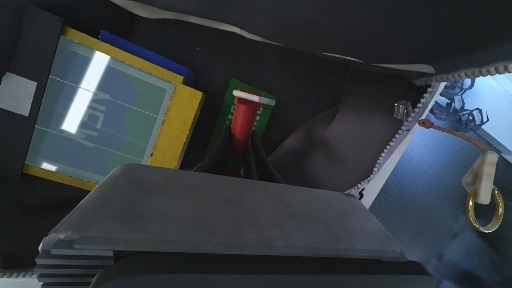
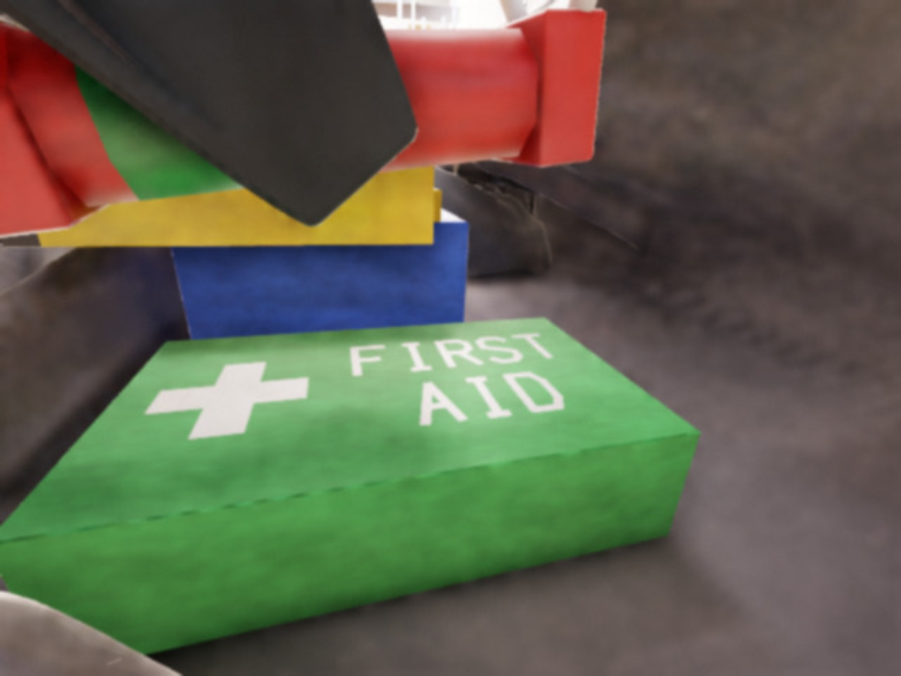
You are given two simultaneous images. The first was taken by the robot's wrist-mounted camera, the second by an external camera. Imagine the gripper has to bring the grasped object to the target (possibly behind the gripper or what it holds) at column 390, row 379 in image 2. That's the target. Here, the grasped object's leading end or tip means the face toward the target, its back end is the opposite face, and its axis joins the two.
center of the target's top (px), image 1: (240, 126)
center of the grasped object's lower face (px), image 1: (238, 136)
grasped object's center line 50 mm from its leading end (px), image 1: (244, 153)
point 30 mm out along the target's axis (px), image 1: (242, 128)
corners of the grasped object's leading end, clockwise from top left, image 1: (237, 88), (259, 94), (238, 177), (218, 174)
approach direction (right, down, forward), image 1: [-0.15, -0.17, 0.97]
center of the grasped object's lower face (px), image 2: (334, 184)
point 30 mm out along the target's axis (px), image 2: (386, 226)
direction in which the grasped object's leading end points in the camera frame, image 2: [0.06, 0.87, 0.48]
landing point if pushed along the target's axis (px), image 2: (348, 378)
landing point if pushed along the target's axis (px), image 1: (236, 132)

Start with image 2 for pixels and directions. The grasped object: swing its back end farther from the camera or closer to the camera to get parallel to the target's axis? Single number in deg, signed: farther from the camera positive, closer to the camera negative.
+5

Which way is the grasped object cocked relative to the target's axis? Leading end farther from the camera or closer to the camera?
farther

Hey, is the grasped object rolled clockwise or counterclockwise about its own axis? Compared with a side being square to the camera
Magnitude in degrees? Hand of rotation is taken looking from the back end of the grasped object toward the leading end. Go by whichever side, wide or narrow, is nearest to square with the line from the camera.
counterclockwise, 8°

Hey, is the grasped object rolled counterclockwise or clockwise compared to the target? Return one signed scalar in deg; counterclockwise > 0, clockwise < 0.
+8

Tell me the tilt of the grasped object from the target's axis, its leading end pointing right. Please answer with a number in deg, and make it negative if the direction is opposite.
+7

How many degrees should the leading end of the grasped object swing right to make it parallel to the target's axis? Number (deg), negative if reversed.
-7
